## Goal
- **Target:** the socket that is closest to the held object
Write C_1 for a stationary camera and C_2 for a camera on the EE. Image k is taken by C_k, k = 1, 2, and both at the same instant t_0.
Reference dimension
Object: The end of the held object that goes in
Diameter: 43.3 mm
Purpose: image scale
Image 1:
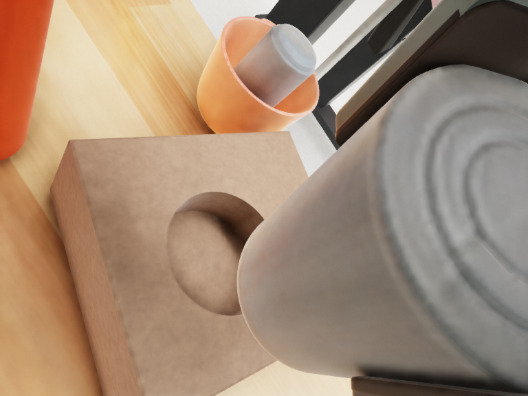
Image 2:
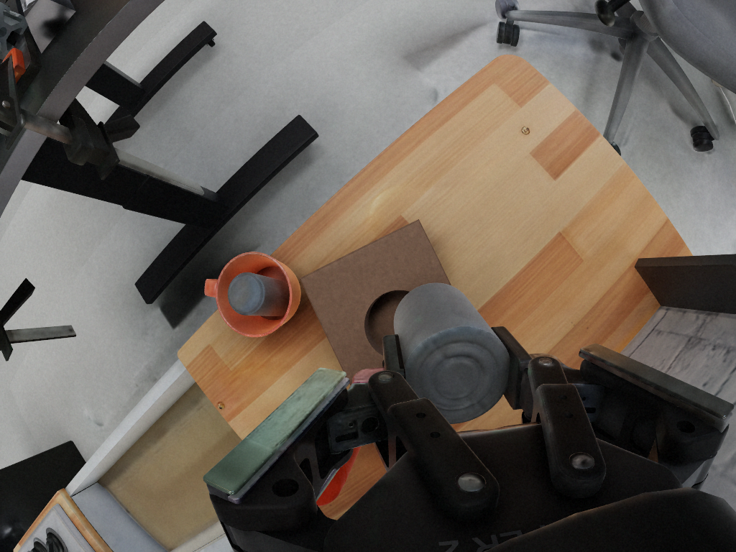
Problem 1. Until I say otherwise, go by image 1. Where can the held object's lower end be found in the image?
x=315, y=284

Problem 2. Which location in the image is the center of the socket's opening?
x=227, y=249

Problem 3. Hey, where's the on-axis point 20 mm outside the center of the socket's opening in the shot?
x=258, y=231

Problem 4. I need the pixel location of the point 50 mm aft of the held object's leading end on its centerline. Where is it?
x=459, y=233

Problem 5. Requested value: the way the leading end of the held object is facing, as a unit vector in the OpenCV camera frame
[-0.32, 0.35, 0.88]

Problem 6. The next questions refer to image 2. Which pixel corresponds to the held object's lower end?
x=433, y=321

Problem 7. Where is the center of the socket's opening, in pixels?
x=399, y=325

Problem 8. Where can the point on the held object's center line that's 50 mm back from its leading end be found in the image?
x=452, y=365

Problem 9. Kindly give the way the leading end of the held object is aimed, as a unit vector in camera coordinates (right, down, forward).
[0.01, -0.25, 0.97]

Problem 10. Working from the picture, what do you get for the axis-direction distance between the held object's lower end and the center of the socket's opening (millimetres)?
38.4 mm

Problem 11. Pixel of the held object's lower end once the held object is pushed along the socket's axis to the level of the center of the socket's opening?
x=431, y=315

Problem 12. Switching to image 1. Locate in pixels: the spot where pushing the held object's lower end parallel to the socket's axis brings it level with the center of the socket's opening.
x=240, y=310

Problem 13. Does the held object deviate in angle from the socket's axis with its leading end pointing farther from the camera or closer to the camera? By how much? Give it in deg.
Farther, 17°

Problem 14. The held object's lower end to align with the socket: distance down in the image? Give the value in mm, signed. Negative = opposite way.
-20.5

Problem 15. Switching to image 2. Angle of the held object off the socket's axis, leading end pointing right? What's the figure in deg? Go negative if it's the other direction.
-6

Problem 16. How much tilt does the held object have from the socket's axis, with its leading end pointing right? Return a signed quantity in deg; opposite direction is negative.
-6
